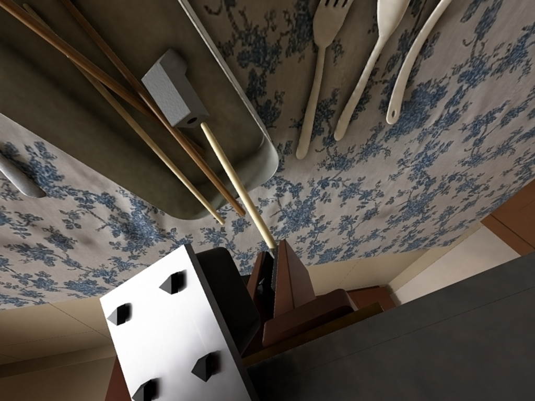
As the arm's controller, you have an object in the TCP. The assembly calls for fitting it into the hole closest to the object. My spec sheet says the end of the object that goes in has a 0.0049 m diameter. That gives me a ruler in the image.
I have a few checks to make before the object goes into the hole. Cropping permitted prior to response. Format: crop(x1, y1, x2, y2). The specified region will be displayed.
crop(160, 70, 260, 170)
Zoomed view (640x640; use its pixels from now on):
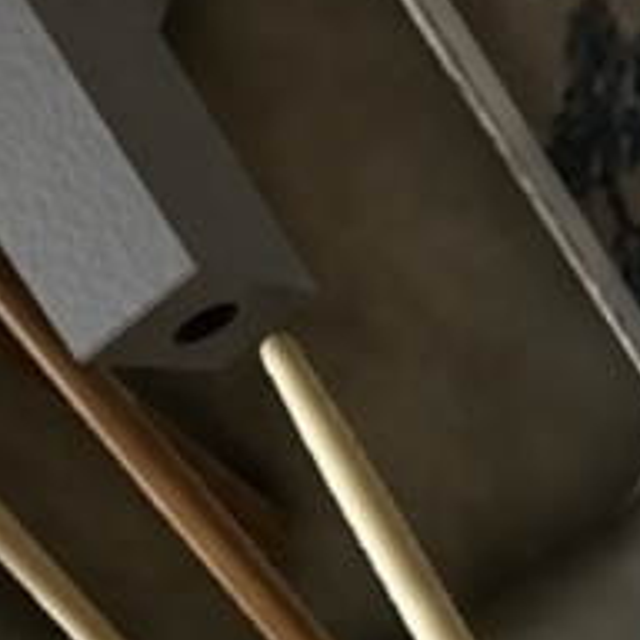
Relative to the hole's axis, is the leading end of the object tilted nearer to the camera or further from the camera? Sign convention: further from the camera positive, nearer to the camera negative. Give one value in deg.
17
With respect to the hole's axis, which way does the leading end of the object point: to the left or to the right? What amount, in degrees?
right, 3°
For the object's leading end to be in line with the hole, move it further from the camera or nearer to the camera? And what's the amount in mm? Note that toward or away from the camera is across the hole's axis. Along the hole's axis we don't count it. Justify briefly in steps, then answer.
Leading end at (274, 342), hole at (205, 323)
Gap along the axis ≈ 4.9 mm
Pushed straight in, it lands at (248, 301)
Its miss has a component of 1.3 px further from the camera
Scale that way ≈ 3.14 px/mm
Offset = 1.3 / 3.14 = 0.4 mm
So: nearer, 0.4 mm
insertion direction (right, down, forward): [-0.51, -0.84, -0.18]
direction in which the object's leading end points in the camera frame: [-0.50, -0.86, 0.12]
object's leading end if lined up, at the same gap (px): (232, 365)
